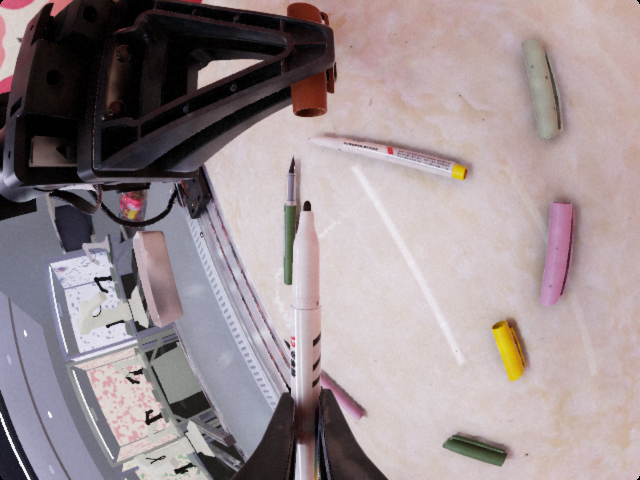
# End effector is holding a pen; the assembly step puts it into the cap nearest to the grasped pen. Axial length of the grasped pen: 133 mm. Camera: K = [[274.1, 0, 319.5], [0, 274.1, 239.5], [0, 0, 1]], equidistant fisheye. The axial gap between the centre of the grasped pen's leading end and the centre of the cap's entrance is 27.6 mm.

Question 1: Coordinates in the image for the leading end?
(307, 200)

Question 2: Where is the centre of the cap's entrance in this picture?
(310, 112)

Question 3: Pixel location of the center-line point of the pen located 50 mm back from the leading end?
(305, 354)

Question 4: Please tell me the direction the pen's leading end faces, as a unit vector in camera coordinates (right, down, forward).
[0.02, -1.00, -0.03]

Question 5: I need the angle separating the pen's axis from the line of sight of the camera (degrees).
83 degrees

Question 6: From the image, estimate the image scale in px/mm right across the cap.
3.2

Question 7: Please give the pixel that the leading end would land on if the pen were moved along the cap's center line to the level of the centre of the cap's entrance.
(301, 113)

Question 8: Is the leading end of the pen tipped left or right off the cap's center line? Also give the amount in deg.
Right, 5 degrees

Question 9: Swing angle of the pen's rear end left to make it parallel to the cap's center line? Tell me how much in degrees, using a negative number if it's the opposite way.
-5

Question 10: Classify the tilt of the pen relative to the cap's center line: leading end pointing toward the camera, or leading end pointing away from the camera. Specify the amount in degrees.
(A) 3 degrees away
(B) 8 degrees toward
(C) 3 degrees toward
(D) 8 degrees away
D
